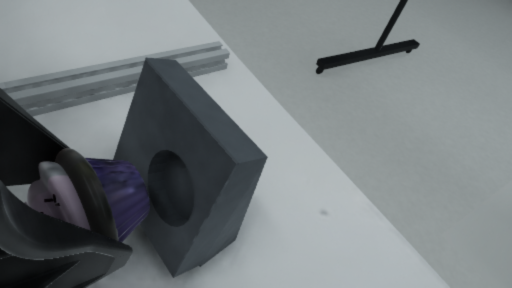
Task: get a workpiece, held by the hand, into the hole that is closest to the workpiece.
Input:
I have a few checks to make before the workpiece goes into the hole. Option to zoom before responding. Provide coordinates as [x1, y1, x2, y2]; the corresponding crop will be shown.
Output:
[10, 38, 260, 288]
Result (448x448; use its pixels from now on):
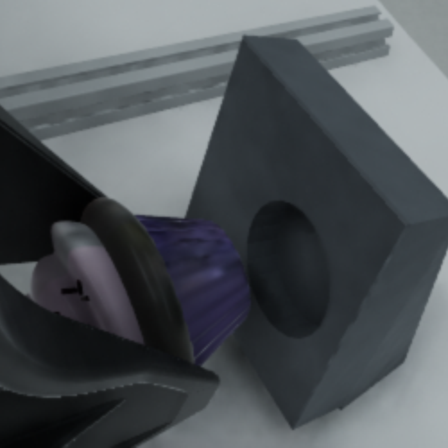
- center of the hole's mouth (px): [285, 269]
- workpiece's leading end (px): [227, 268]
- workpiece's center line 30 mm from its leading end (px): [113, 313]
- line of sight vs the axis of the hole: 57°
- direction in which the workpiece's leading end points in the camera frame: [0.73, -0.29, 0.61]
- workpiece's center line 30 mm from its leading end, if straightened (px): [114, 294]
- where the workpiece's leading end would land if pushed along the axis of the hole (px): [277, 257]

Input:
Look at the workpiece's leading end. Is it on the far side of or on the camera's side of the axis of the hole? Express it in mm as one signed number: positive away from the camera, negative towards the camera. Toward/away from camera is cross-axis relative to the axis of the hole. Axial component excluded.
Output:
+2.7

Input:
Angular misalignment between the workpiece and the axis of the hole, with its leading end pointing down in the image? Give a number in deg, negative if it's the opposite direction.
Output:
-9

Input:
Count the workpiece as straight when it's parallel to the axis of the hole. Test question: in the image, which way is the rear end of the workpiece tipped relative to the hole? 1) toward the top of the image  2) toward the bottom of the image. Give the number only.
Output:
2

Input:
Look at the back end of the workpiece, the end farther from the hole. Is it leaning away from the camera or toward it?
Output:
Away

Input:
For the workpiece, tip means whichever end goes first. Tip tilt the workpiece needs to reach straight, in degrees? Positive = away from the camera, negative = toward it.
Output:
+11°

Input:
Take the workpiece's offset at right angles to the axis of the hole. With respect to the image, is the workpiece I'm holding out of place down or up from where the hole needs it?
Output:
up

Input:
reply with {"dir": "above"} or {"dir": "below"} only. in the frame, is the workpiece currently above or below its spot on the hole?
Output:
{"dir": "above"}
